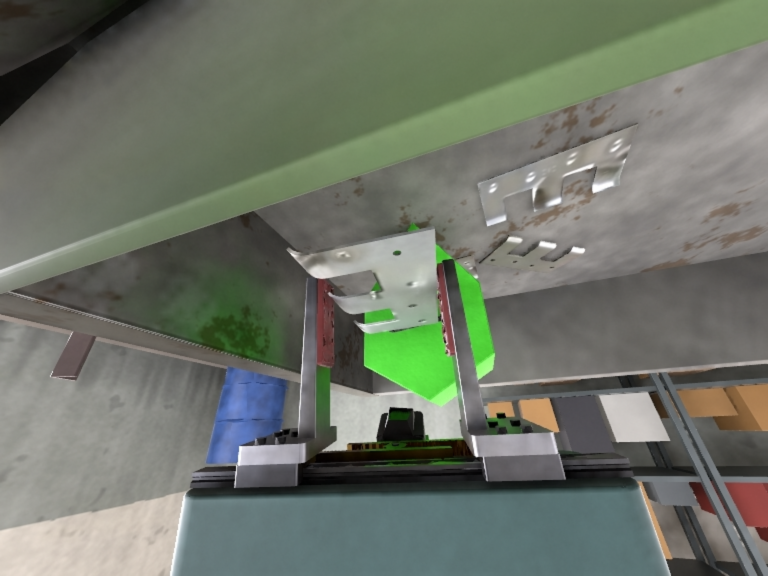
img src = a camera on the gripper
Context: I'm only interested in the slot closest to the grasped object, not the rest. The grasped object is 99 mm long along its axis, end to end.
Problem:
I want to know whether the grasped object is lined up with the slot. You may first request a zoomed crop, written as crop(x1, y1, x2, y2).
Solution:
crop(240, 200, 490, 450)
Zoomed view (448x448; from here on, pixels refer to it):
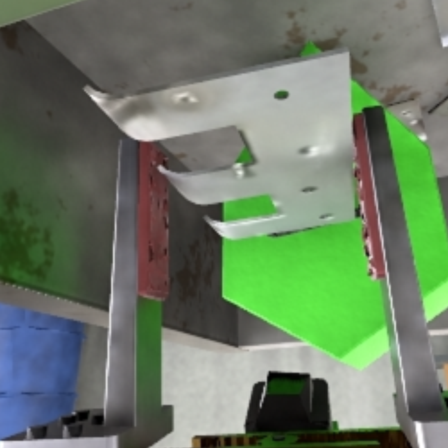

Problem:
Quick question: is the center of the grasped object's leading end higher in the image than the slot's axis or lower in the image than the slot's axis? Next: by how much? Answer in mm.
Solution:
lower, 10.2 mm

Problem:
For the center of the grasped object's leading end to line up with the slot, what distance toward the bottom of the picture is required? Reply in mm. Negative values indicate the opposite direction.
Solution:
-10.2

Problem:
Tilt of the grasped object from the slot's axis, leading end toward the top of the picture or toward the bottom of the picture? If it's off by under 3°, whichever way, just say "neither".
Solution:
neither

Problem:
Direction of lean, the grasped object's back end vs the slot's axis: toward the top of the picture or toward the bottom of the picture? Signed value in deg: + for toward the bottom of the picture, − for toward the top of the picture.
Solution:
2

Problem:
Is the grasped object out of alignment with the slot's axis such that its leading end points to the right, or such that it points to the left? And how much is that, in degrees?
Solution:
left, 8°

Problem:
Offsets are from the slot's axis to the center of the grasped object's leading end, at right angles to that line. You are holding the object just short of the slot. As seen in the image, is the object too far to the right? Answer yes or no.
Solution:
No

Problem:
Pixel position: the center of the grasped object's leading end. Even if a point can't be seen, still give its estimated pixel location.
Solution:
x=284, y=229

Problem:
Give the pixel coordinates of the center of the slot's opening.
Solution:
x=325, y=221

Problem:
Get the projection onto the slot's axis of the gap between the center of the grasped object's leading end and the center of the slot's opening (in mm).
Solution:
25.0 mm

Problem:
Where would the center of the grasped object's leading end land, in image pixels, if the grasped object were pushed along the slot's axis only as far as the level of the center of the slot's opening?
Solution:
x=301, y=248
